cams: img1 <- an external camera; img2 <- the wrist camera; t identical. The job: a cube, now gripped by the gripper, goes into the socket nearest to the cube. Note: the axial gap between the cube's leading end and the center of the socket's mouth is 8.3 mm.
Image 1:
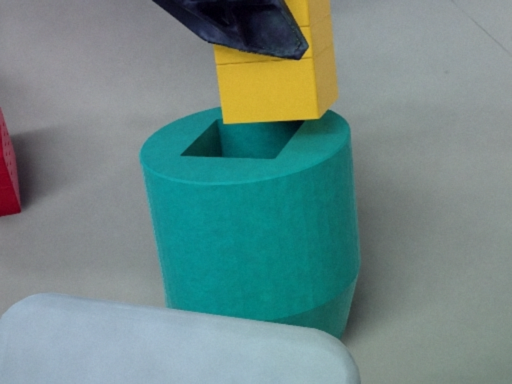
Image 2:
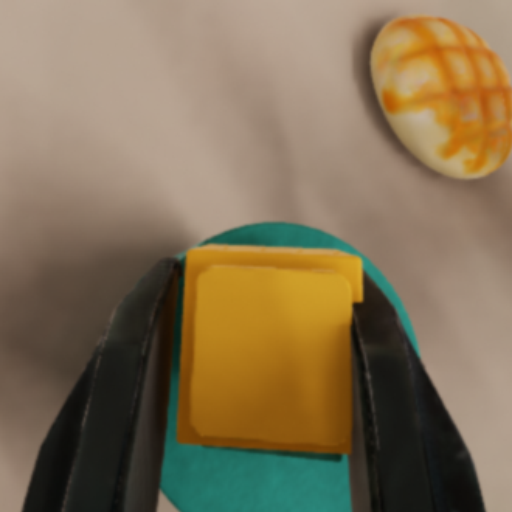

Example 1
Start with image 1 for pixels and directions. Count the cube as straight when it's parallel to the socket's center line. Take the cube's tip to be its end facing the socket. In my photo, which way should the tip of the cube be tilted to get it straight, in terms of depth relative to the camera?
Away from the camera
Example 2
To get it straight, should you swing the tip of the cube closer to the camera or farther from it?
farther
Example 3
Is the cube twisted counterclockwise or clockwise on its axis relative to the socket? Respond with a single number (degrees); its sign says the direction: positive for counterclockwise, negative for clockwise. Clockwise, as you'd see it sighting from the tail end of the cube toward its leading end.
4.6
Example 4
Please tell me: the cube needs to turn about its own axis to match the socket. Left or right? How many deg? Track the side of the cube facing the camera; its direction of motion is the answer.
left, 4.6°
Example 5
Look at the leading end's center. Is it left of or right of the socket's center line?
right
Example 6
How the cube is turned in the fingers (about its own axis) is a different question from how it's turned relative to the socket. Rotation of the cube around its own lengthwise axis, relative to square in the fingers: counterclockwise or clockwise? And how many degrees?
clockwise, 0.7°
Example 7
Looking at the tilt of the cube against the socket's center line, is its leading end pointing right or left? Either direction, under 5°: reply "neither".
neither
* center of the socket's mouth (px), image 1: [244, 137]
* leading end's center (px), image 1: [282, 110]
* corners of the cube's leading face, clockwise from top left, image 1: [222, 124], [250, 102], [339, 97], [319, 119]
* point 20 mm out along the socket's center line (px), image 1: [236, 81]
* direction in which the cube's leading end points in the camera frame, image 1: [0.12, 0.95, 0.28]
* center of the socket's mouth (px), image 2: [278, 375]
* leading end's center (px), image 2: [270, 317]
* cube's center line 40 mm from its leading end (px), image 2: [271, 349]
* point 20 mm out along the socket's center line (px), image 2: [293, 393]
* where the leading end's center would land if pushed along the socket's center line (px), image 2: [266, 314]
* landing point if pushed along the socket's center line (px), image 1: [285, 133]
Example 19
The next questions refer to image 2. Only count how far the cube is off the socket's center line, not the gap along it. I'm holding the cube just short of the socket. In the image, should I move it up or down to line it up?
down
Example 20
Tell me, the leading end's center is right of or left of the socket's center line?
left
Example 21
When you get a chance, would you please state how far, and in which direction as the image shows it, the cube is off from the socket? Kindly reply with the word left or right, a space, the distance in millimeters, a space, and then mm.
left 2.7 mm
